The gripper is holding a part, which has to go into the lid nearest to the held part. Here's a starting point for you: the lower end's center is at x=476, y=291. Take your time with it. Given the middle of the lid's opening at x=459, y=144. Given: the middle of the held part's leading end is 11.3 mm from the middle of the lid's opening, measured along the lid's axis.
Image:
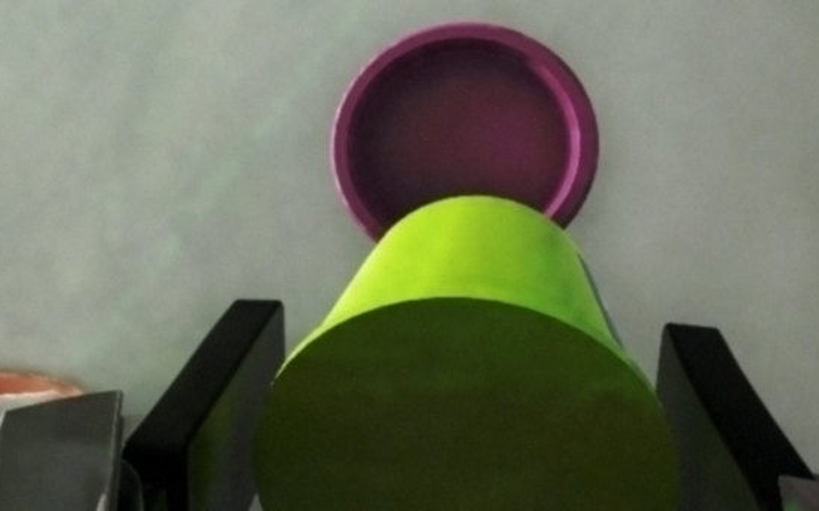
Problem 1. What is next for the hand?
Tilt the part's upper end 4° left and 22° up in the image, pivoting on its lower end. Move the part 3.7 mm left and 26.8 mm up in the image. Then guide it straight in.
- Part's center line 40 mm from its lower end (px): x=474, y=440
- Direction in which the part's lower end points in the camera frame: [0.12, -0.27, 0.95]
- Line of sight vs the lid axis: 9°
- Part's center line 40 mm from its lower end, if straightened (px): x=447, y=314
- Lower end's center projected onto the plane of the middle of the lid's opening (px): x=481, y=287
